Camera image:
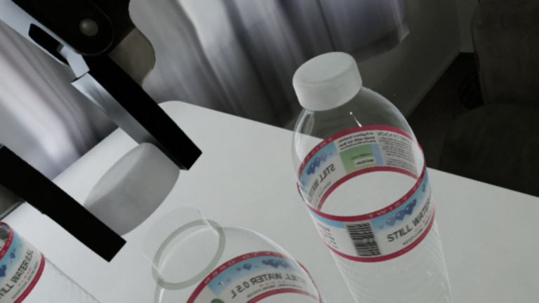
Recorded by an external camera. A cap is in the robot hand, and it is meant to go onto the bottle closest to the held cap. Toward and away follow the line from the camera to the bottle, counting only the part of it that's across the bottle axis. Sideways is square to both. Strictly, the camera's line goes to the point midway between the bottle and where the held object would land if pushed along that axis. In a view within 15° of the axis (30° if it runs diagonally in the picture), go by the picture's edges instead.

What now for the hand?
Tilt the cap's upper end 8.4° to the right and 14.6° nearer to the camera, pivoting on its bottom. Then guide it straight on.
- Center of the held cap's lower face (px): x=145, y=199
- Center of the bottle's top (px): x=172, y=233
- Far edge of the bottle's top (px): x=159, y=218
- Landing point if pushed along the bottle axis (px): x=173, y=232
